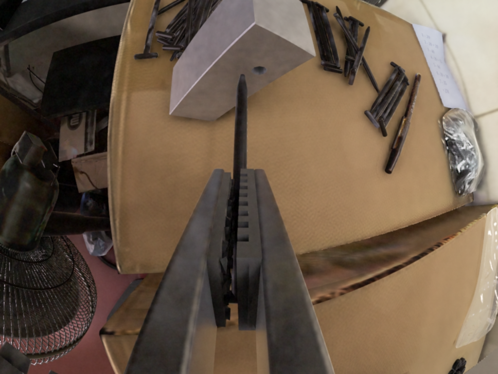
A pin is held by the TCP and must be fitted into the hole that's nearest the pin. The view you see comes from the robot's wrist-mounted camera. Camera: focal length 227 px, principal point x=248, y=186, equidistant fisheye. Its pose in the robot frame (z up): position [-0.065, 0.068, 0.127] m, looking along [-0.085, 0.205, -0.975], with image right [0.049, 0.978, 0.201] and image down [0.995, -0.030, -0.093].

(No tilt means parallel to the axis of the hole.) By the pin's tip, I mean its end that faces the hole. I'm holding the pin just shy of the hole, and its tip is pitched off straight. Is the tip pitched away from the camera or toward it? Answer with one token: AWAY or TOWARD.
AWAY

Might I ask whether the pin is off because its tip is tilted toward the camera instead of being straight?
No

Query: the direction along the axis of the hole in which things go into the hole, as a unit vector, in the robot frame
[-1.00, 0.00, 0.00]

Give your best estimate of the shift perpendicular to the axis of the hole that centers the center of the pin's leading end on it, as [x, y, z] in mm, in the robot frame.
[0.0, 7.9, -1.2]

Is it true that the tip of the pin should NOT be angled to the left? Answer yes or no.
no

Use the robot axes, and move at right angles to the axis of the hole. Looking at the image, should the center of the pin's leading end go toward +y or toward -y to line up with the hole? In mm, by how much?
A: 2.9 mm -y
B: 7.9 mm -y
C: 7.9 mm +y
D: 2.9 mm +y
C

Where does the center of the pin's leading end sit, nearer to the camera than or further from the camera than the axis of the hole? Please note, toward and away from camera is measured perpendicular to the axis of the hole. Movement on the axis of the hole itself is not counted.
nearer

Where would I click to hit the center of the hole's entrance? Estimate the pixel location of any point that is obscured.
x=259, y=70

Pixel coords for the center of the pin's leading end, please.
x=242, y=74

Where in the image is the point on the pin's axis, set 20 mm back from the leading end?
x=241, y=113

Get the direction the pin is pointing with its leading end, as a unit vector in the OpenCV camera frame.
[0.01, -0.98, 0.20]

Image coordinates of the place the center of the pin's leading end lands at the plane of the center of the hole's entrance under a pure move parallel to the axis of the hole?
x=242, y=67

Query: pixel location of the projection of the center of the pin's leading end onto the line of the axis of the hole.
x=259, y=77

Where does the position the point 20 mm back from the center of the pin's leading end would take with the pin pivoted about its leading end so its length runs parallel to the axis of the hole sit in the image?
x=244, y=116
